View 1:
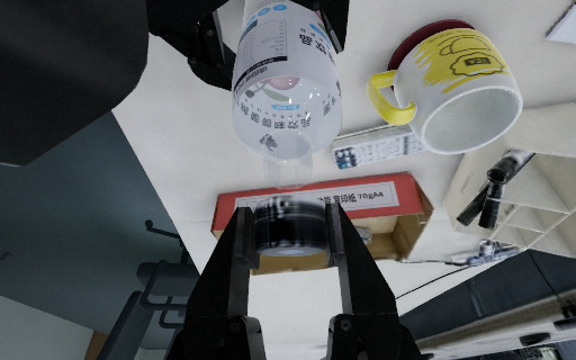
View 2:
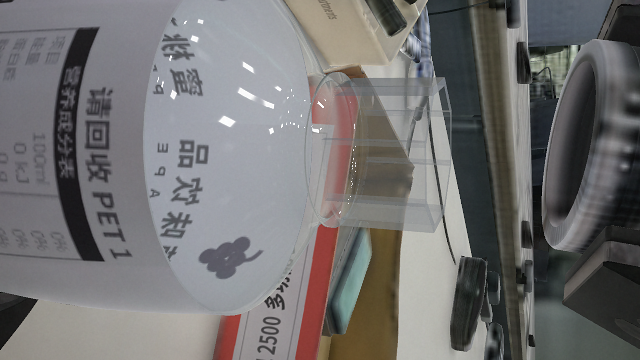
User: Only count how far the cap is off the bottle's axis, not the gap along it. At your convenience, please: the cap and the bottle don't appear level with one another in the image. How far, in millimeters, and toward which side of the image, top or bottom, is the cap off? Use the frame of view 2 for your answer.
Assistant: Toward the top, 2.1 mm

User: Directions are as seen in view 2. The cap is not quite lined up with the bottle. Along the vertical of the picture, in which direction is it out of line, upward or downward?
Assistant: Upward

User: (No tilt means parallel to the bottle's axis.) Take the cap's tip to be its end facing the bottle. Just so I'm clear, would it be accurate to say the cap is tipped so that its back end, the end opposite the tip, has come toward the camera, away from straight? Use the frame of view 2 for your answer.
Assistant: No

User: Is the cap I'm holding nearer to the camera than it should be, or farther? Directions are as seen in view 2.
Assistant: It's nearer than it should be.

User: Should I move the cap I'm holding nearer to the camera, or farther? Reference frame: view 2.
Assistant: I should move it farther.

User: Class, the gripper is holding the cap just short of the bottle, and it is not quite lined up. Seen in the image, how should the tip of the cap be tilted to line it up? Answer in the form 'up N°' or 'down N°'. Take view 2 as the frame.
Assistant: down 7°

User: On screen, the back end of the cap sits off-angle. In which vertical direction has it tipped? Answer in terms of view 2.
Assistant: Down

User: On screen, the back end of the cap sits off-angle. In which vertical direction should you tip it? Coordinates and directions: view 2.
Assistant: Up
